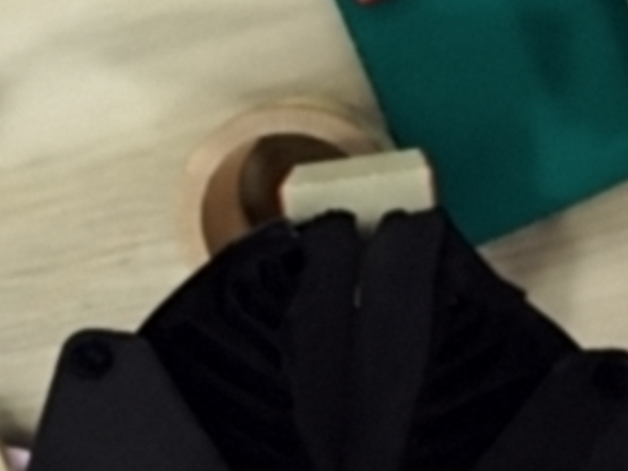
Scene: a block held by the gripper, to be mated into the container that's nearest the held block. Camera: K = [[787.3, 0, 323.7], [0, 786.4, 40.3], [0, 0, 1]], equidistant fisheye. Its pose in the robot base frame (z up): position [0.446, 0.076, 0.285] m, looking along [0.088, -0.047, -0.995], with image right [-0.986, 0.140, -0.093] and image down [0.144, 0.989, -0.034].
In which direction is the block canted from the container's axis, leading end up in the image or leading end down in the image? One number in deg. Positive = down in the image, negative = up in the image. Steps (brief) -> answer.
Leading end at [365, 217]
20 mm back along its center line: [365, 238]
If it were straight, that would be at [361, 235]
The difference has a component of 2.5 px down in the image
At about 4.65 px/mm, that's 2.5 / 4.65 = 0.5 mm
Its back end leans asin(0.5 / 20) = 1° that way, so its leading end points up in the image
Answer: -1

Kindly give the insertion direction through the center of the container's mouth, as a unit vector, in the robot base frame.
[0.00, 0.00, -1.00]

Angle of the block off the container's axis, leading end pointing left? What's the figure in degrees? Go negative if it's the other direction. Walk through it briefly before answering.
Leading end at [365, 217]
20 mm back along its center line: [365, 238]
If it were straight, that would be at [361, 235]
The difference has a component of 3.6 px right
At about 4.81 px/mm, that's 3.6 / 4.81 = 0.7 mm
Its back end leans asin(0.7 / 20) = 2° that way, so its leading end points left
Answer: 2

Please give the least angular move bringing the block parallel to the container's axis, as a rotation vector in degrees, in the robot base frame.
[2, 2, 0]

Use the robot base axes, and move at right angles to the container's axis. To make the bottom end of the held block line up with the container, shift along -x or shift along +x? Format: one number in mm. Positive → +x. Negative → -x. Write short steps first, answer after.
Move right ≈ -19.2 mm, along [-0.99, 0.14, 0.00]
Move down in the image ≈ 3.1 mm, along [0.14, 0.99, 0.00]
x: -19.2 × -0.99 + 3.1 × 0.14 = 19.4 mm
Answer: 19.4

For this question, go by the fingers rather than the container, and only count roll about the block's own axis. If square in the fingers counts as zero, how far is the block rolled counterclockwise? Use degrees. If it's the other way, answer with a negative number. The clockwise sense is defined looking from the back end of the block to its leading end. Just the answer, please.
10

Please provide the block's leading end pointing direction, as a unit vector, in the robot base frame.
[0.03, -0.03, -1.00]

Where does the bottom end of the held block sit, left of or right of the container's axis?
Right

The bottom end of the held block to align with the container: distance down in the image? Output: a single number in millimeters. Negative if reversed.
3.1

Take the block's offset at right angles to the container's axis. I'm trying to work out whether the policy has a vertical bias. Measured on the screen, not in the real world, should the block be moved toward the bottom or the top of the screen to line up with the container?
Bottom
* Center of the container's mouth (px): [288, 221]
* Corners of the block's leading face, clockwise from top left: [292, 165], [421, 147], [436, 267], [310, 283]
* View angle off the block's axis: 13°
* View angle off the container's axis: 14°
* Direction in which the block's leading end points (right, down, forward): [0.06, 0.01, 1.00]
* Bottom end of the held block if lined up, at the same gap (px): [283, 228]
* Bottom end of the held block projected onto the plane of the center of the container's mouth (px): [366, 211]
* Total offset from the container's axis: 19.5 mm
